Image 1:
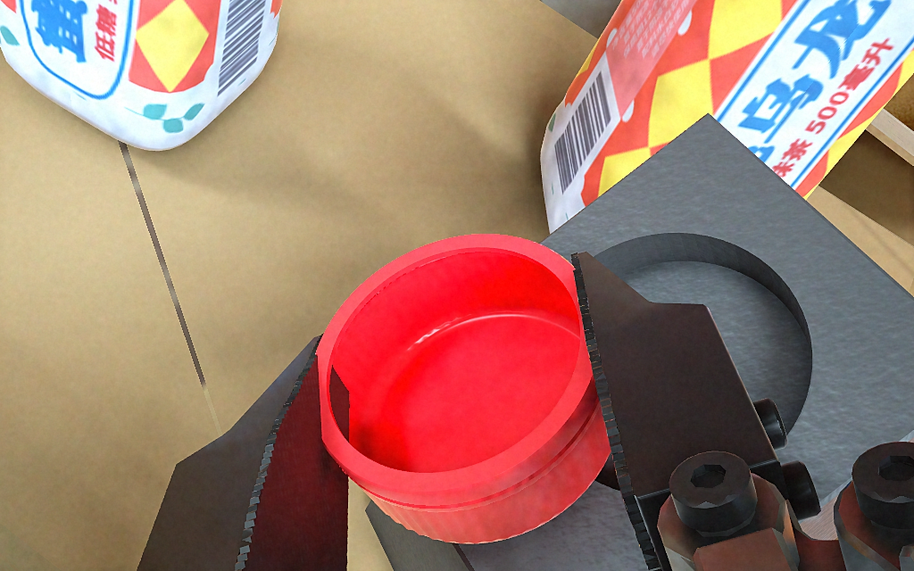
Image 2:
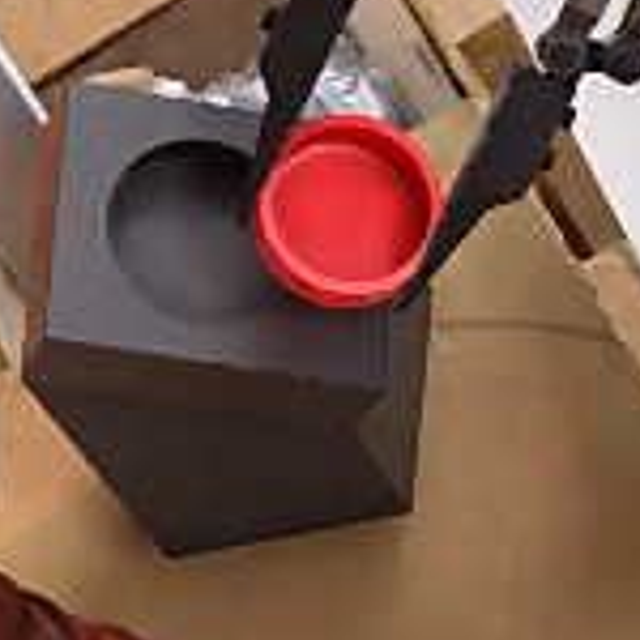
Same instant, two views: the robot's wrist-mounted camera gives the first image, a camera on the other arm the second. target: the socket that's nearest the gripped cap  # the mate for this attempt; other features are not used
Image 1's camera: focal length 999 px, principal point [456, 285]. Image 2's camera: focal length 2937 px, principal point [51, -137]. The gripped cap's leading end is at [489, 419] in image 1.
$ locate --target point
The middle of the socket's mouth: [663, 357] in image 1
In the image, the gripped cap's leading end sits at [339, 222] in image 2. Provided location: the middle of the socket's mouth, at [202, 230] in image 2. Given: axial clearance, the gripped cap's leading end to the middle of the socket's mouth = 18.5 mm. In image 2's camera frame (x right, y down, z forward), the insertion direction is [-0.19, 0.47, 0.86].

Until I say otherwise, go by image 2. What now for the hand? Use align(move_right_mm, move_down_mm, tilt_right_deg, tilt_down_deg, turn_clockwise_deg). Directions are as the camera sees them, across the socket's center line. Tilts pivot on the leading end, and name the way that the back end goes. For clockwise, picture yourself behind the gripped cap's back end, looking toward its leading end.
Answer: align(-26.4, -3.4, 8, -9, 0)
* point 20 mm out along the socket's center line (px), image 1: [639, 306]
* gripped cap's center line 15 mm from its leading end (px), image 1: [455, 362]
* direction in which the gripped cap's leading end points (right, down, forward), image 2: [-0.05, 0.34, 0.94]
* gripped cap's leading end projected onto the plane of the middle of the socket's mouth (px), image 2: [317, 252]
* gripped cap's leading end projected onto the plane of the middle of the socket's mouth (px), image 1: [525, 455]
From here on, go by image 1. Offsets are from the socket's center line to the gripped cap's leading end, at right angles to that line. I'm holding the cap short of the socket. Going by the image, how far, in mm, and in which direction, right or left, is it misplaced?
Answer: 23 mm, left
